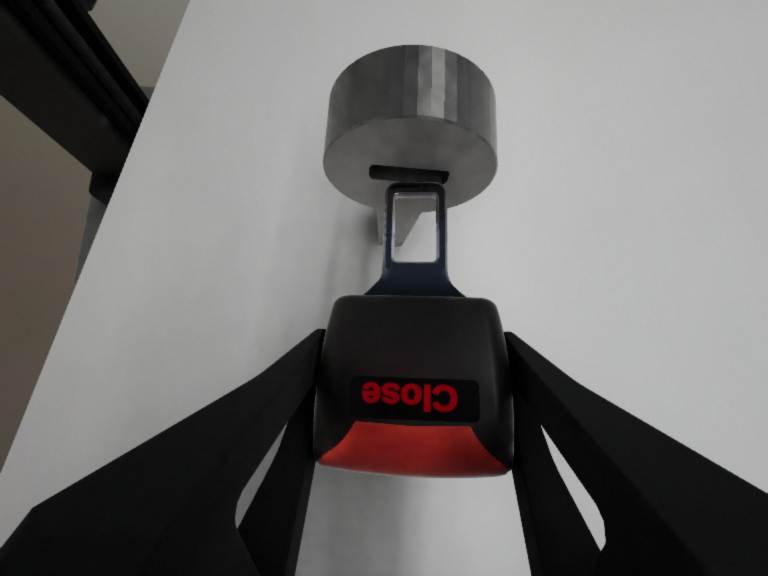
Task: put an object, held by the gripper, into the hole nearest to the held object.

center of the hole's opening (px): [408, 175]
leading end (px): [416, 183]
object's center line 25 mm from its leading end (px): [414, 253]
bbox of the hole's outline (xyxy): [368, 165, 449, 184]
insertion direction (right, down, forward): [0.05, -0.96, 0.26]
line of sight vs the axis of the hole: 59°
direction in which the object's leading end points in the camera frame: [0.04, -0.95, 0.31]
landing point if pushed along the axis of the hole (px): [416, 181]
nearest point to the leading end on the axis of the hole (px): [408, 177]

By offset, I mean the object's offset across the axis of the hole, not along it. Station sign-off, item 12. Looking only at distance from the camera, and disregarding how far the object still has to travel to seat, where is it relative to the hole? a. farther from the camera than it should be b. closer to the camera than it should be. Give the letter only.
a

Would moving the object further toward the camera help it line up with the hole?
Yes

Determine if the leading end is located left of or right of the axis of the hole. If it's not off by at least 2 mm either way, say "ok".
right

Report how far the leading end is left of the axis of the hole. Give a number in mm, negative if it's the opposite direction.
-3

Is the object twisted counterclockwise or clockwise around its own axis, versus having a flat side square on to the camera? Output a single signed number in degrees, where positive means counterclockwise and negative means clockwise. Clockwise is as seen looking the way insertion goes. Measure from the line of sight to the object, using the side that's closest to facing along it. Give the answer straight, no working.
0

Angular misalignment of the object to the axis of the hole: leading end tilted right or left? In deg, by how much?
1° left

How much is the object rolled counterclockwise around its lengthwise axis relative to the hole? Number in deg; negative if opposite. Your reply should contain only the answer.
8

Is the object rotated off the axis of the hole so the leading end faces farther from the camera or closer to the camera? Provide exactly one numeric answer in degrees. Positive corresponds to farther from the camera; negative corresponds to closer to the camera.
3
